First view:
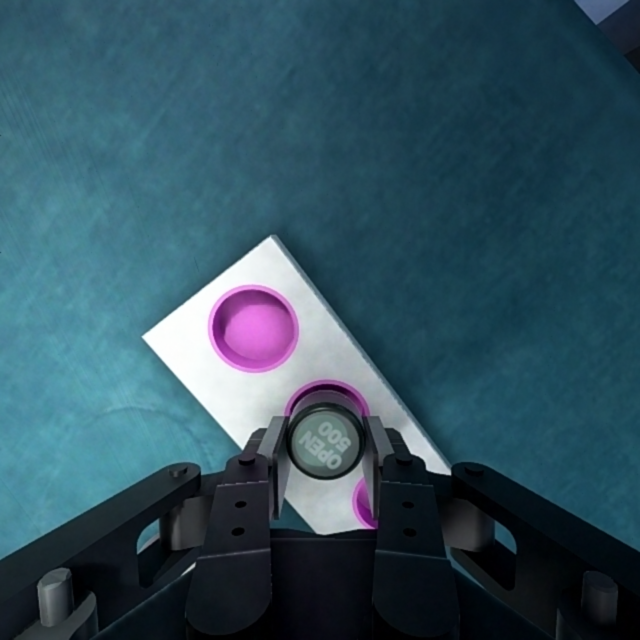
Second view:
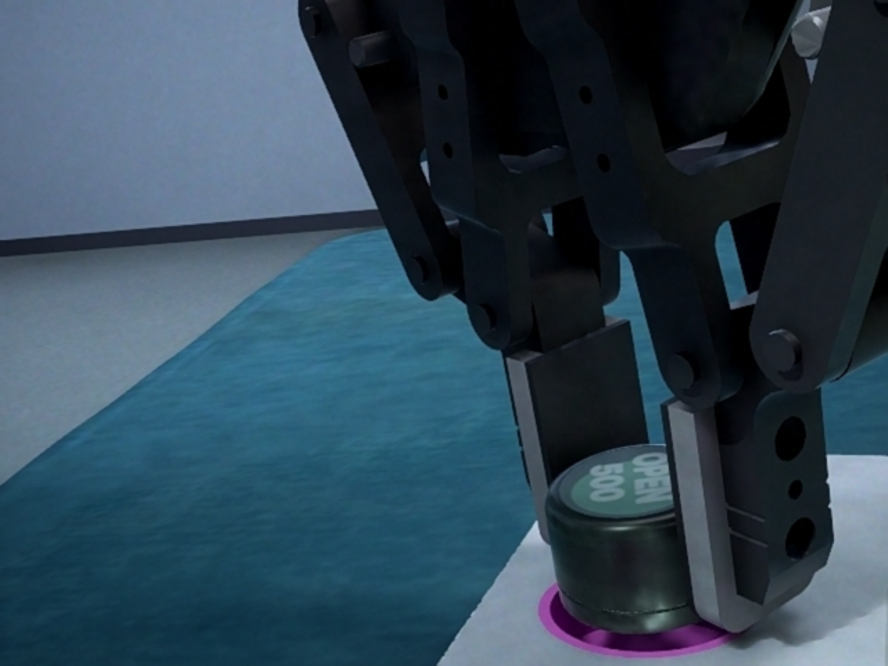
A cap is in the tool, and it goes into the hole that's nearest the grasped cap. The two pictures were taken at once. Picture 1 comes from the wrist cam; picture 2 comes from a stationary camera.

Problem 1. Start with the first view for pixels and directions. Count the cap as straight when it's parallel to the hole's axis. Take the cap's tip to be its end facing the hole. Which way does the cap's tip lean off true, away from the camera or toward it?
Away
